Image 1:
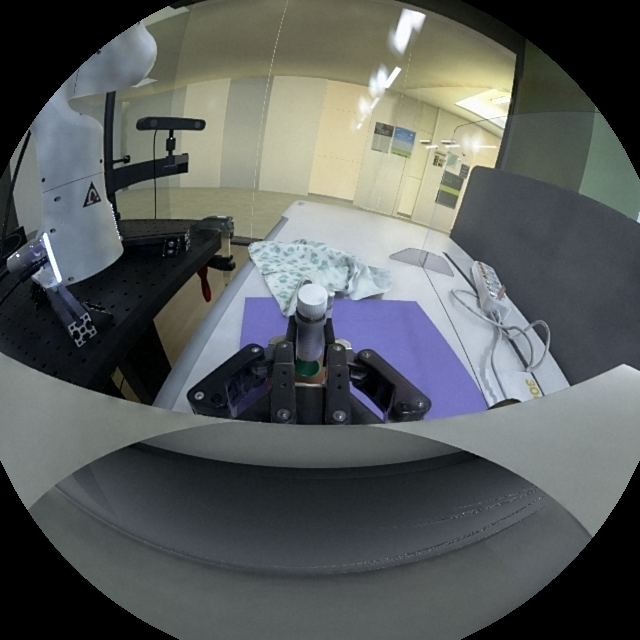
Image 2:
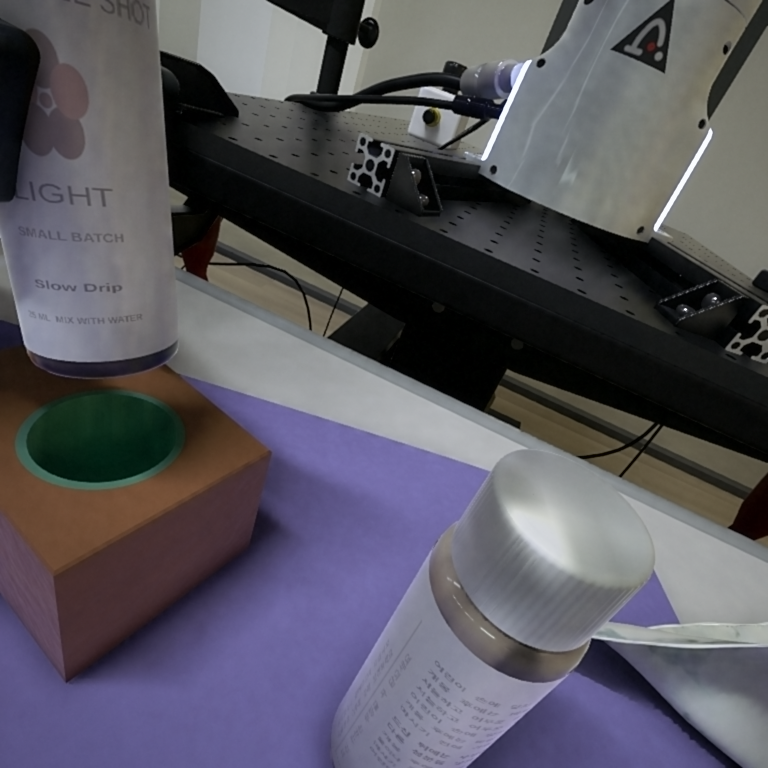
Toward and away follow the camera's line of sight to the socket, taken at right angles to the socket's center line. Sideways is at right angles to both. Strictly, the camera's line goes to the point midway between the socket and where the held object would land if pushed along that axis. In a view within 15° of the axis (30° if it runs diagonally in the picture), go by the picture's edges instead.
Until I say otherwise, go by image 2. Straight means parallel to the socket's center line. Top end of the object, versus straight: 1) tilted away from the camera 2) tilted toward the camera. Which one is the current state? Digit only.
1

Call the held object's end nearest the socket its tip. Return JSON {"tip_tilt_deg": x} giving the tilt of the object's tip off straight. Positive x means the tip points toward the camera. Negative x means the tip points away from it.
{"tip_tilt_deg": 12}

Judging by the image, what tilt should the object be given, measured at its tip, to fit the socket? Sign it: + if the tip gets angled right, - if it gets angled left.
-6°
